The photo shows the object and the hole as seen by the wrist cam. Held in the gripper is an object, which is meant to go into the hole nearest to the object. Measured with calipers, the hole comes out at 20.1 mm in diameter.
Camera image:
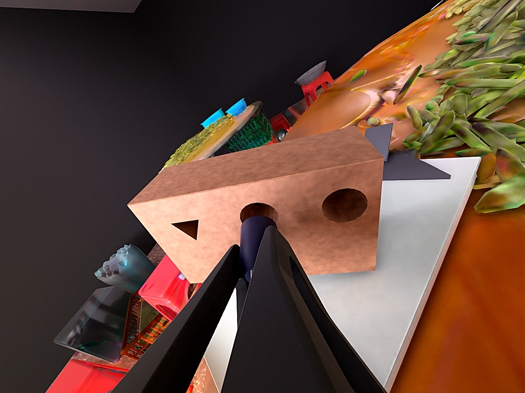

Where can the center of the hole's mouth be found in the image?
(259, 218)
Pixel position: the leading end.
(258, 229)
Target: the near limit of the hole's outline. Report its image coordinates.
(261, 202)
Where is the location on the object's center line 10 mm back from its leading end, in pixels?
(259, 244)
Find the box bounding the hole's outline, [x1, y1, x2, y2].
[240, 202, 279, 232]
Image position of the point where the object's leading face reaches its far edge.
(256, 241)
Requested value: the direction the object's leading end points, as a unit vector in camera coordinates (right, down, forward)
[-0.06, -0.59, 0.81]
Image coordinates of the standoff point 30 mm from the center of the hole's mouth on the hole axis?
(251, 269)
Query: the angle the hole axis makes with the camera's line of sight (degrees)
42
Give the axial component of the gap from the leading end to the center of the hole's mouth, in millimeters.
4.8
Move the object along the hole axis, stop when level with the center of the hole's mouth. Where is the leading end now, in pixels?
(259, 222)
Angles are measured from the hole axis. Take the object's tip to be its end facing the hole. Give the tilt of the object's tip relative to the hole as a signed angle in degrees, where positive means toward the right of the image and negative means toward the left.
-8°
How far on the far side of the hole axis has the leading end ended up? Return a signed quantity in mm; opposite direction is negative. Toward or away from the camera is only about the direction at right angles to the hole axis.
+3.1
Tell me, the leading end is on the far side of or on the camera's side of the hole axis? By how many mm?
3.1 mm to the far side
